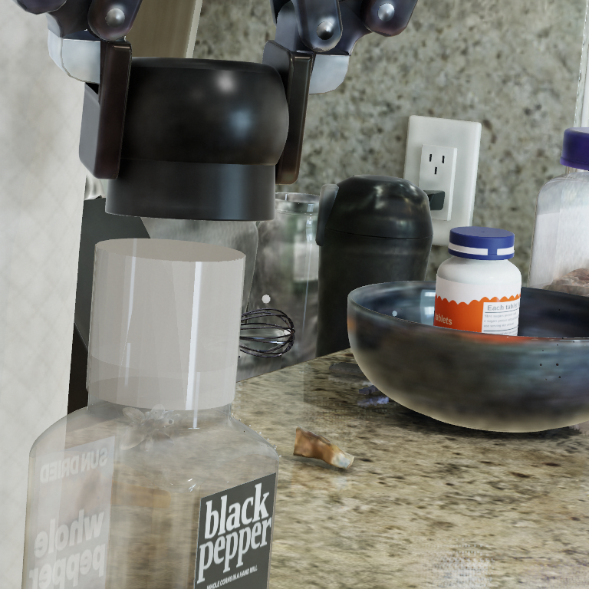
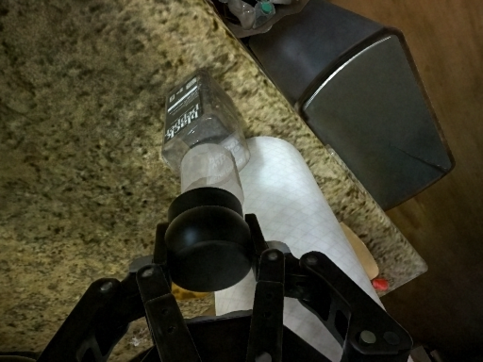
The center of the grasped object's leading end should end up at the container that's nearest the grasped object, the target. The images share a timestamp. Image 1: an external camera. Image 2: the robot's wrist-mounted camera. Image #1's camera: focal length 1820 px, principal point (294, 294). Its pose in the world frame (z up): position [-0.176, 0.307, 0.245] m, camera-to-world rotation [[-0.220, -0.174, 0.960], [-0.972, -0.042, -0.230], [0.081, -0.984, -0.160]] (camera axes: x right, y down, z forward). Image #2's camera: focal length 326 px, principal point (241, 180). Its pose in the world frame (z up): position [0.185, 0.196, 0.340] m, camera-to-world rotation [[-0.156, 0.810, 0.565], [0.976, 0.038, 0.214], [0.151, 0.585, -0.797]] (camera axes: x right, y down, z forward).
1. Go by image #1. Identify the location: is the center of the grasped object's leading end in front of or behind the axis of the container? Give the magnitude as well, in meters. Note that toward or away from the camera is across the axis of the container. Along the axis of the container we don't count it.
Behind, 0.0040 m
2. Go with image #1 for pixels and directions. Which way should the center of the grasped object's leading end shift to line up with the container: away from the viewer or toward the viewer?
Toward
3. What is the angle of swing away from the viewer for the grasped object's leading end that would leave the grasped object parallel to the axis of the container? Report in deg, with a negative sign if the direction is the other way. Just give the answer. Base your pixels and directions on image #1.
4
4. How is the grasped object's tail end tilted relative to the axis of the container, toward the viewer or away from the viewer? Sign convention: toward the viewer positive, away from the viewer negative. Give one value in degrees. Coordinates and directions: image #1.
-4
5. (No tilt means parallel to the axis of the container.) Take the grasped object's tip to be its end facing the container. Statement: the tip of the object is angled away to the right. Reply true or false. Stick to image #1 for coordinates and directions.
true
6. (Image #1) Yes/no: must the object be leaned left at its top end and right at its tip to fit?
no
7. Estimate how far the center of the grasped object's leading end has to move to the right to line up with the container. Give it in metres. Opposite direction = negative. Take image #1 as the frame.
-0.0047
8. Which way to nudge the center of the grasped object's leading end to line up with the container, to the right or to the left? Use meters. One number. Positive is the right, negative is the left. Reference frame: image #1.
-0.0047
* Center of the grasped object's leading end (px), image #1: (190, 216)
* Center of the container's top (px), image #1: (170, 249)
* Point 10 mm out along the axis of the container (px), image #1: (173, 214)
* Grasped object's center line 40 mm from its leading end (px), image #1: (196, 72)
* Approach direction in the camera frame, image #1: [-0.08, 0.98, 0.16]
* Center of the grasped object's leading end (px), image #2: (205, 214)
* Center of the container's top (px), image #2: (213, 201)
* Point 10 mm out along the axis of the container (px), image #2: (214, 211)
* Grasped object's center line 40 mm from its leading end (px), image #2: (210, 267)
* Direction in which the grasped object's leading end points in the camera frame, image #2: [-0.16, -0.65, 0.75]
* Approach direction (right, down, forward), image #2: [-0.15, -0.58, 0.80]
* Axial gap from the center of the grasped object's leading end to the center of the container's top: 0.0093 m
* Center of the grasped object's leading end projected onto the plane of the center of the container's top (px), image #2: (204, 205)
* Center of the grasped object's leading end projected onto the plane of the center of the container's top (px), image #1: (188, 248)
